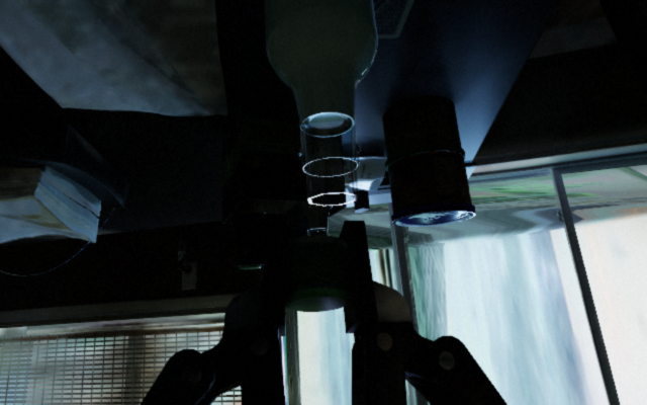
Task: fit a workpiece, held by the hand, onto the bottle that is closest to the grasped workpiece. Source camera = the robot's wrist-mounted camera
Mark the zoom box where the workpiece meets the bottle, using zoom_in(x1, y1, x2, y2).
zoom_in(220, 150, 380, 310)
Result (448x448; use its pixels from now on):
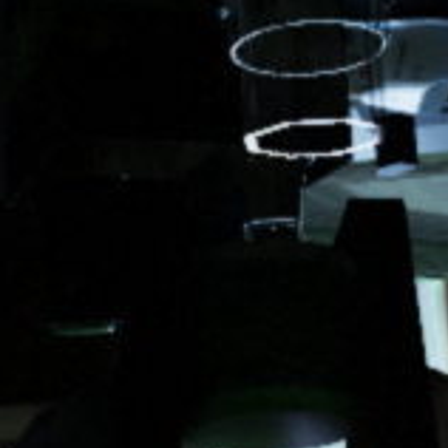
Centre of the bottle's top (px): (315, 139)
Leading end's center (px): (265, 277)
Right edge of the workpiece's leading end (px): (361, 271)
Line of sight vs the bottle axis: 75°
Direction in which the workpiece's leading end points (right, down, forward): [-0.06, -0.86, 0.50]
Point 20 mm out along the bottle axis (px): (326, 284)
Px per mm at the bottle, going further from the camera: 1.8
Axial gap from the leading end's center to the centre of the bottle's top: 19 mm
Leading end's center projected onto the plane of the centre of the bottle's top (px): (257, 143)
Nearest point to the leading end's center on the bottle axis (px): (325, 273)
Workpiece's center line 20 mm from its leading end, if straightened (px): (274, 433)

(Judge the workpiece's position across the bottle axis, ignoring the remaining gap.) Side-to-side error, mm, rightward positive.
-8 mm

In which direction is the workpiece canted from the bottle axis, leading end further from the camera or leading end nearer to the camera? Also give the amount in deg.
Further, 16°

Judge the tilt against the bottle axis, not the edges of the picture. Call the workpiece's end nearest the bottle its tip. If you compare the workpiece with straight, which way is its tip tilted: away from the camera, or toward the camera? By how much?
Away from the camera, 16 degrees
